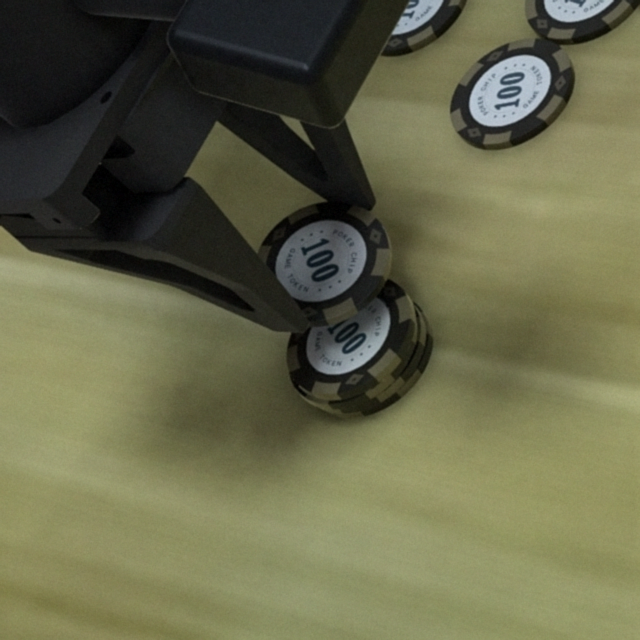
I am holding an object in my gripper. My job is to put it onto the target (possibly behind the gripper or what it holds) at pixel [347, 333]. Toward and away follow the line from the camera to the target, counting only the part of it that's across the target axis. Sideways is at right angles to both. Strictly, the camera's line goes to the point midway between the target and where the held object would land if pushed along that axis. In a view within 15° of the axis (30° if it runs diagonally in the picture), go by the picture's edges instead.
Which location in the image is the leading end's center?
x=324, y=266
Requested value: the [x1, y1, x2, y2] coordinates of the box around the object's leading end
[257, 207, 392, 327]
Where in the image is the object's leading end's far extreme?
x=288, y=223
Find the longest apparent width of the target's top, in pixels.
142 px
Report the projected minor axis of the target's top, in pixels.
98 px
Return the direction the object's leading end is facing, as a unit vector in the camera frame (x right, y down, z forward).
[0.30, 0.50, 0.81]
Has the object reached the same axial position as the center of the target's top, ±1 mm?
no
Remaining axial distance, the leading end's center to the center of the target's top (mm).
11.6 mm
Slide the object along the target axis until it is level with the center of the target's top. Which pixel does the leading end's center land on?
x=343, y=289
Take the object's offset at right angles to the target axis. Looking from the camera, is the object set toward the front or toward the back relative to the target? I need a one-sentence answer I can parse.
It is set toward the back.
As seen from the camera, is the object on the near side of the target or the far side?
far
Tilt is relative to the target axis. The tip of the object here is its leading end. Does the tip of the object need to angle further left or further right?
Further right
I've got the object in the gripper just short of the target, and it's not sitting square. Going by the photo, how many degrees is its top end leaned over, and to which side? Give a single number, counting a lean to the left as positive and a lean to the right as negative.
-7°
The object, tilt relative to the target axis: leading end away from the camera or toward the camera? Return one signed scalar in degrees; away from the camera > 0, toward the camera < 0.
12
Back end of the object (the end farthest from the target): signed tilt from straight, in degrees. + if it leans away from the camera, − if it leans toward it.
-12°
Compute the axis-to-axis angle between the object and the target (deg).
14°
